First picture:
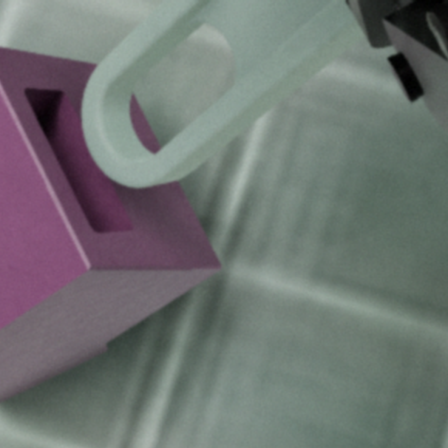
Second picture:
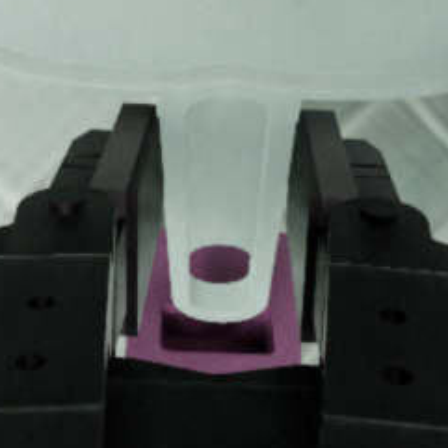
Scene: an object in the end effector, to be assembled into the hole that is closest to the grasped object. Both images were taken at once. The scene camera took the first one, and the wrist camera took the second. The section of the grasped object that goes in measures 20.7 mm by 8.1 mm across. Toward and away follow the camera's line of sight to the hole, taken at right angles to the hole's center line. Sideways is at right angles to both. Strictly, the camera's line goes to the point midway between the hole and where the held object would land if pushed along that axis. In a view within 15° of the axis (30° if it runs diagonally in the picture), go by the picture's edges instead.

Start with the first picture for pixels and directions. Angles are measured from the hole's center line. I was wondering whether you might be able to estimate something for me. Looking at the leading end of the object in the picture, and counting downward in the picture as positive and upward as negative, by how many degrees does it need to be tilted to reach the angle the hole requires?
-5°
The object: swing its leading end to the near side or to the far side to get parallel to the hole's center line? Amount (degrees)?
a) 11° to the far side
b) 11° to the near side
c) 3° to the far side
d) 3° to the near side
b
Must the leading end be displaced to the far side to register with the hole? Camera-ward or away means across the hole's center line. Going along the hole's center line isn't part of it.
no
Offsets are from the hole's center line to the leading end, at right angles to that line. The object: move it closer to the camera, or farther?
Closer
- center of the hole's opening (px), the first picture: (78, 159)
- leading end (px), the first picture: (104, 152)
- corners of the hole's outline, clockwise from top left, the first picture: (20, 85), (65, 91), (136, 233), (93, 232)
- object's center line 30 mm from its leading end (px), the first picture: (237, 35)
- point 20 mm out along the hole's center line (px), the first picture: (182, 86)
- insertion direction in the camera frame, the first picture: [-0.75, 0.48, 0.46]
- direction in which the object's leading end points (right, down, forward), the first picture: [-0.62, 0.48, 0.63]
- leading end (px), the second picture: (217, 307)
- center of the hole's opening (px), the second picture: (216, 328)
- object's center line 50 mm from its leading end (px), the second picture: (223, 182)
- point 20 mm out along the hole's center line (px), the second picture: (220, 268)
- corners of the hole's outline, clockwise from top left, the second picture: (161, 303), (272, 307), (274, 354), (158, 350)
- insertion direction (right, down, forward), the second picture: [-0.05, 0.80, 0.60]
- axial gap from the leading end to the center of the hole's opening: 2.4 mm
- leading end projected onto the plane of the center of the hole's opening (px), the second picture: (216, 314)
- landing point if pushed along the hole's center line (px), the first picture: (91, 160)
